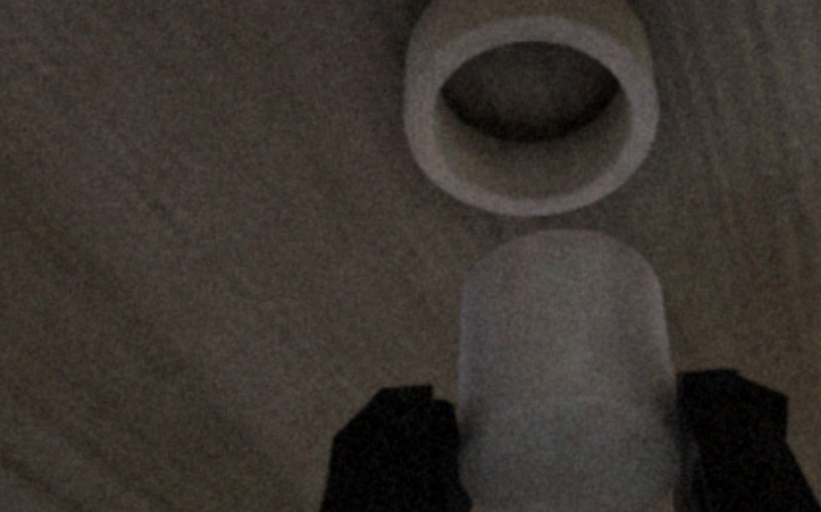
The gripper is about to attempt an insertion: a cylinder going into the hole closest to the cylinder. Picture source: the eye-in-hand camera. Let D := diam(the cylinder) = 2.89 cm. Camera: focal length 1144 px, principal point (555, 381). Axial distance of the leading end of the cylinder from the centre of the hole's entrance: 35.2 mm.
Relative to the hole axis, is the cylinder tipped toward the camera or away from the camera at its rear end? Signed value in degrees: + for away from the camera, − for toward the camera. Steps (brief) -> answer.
Leading end at (561, 303)
30 mm back along its center line: (570, 470)
If it were straight, that would be at (573, 479)
The difference has a component of 8.5 px toward the camera
At about 4.21 px/mm, that's 8.5 / 4.21 = 2.0 mm
Its rear end leans asin(2.0 / 30) = 4° that way, so its leading end points away from the camera
Final answer: -4
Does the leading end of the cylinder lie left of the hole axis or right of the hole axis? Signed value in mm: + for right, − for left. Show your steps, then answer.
Leading end at (561, 303), hole at (531, 126)
Gap along the axis ≈ 35.2 mm
Pushed straight in, it lands at (550, 141)
Its miss has a component of 18.2 px right
Scale that way ≈ 6.18 px/mm
Offset = 18.2 / 6.18 = 2.9 mm
Final answer: 2.9
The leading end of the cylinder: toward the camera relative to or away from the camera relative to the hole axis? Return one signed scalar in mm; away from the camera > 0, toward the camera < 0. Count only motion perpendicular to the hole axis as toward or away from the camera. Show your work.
Leading end at (561, 303), hole at (531, 126)
Gap along the axis ≈ 35.2 mm
Pushed straight in, it lands at (550, 141)
Its miss has a component of 15.4 px away from the camera
Scale that way ≈ 4.8 px/mm
Offset = 15.4 / 4.8 = 3.2 mm
Final answer: 3.2
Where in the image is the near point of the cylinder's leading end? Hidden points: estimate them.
(557, 227)
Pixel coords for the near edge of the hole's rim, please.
(526, 42)
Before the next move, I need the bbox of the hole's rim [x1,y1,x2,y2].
[431, 43, 630, 199]
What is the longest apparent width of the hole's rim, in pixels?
198
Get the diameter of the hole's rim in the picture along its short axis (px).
155
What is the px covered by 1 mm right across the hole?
6.2
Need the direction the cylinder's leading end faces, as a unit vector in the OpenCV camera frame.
[-0.04, -0.75, 0.66]
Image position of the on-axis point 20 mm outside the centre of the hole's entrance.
(536, 214)
